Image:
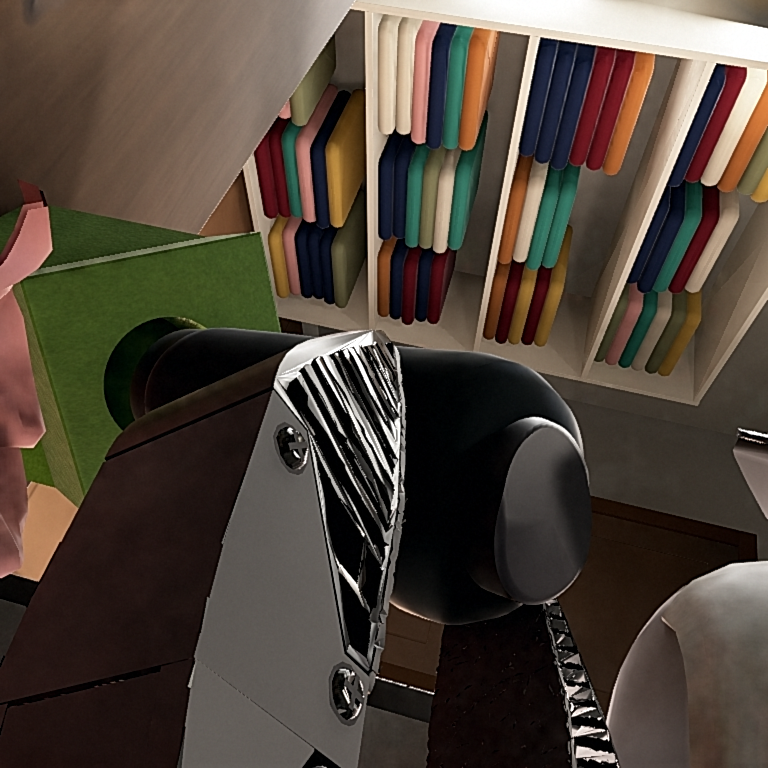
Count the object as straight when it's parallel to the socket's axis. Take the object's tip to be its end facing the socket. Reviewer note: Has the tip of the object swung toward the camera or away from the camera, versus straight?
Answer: The tip has swung 3° toward the camera.

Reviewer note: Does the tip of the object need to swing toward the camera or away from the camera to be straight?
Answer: The tip needs to swing 3° away from the camera.

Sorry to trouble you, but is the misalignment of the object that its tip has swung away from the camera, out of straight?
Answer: No

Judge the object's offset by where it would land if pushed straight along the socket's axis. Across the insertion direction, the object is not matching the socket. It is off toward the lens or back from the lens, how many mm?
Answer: Toward the lens, 3.2 mm.

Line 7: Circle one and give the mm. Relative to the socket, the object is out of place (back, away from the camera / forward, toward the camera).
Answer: Forward, toward the camera, 3.2 mm

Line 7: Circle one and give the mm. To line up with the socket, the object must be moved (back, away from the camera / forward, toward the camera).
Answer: Back, away from the camera, 3.2 mm
